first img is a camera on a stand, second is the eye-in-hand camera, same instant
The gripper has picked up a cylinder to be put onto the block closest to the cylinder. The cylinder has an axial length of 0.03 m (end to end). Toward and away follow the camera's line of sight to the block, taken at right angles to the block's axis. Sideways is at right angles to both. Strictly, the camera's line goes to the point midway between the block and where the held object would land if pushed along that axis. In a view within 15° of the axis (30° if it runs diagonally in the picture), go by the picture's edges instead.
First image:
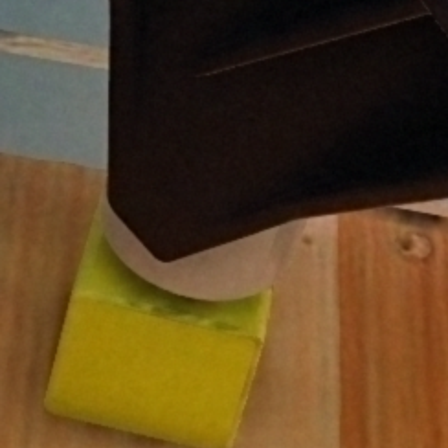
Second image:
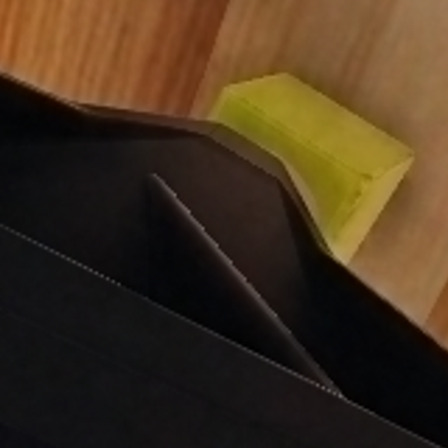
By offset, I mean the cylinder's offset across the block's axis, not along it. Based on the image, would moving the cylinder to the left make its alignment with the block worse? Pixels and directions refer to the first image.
No

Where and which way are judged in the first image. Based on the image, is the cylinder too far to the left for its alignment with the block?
No

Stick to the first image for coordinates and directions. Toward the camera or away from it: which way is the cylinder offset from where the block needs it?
Toward
